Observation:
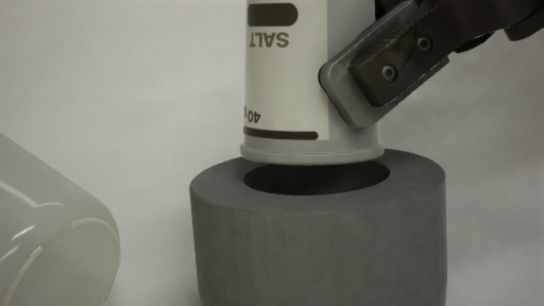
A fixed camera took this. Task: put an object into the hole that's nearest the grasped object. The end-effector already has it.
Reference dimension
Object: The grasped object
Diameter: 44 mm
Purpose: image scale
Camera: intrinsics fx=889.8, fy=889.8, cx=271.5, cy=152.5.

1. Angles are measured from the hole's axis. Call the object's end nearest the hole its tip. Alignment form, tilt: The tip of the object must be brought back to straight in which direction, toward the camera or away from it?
The tip must be brought back 6° away from the camera.
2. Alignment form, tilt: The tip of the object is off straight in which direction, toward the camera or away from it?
The tip is off straight by 6° toward the camera.
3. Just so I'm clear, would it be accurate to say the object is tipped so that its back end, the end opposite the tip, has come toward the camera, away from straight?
No
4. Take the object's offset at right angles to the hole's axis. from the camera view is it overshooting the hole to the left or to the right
to the left
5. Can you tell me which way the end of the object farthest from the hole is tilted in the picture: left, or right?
Right
